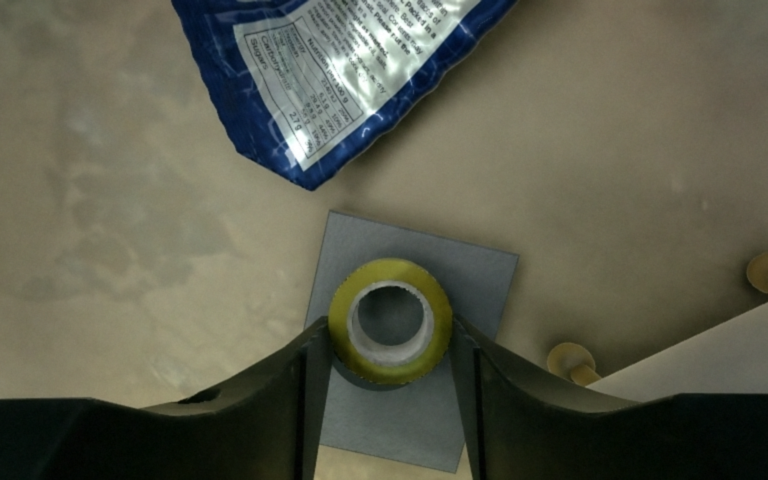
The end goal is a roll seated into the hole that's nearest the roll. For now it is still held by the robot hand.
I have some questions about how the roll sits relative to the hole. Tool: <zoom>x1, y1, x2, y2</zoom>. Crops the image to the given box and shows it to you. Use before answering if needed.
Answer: <zoom>200, 190, 480, 470</zoom>
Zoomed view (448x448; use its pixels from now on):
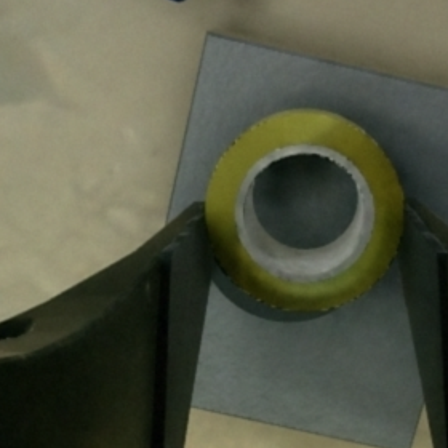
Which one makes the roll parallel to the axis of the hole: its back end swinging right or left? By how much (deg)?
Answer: 2° right
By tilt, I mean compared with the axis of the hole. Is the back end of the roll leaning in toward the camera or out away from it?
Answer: toward
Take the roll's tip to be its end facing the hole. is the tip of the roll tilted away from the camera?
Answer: yes
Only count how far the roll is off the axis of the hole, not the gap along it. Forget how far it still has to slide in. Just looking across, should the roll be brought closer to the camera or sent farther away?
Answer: farther away
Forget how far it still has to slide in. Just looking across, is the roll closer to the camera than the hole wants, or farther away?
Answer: closer
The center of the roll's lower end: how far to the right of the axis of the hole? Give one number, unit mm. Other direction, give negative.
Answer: +5
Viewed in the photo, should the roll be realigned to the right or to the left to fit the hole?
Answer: Left
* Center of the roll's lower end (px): (305, 196)
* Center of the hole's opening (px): (289, 239)
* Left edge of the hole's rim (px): (199, 239)
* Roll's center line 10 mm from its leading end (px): (304, 206)
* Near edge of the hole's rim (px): (288, 151)
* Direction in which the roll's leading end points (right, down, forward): [0.03, -0.02, 1.00]
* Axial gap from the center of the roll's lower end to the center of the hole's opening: 11 mm
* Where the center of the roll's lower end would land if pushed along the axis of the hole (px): (304, 184)
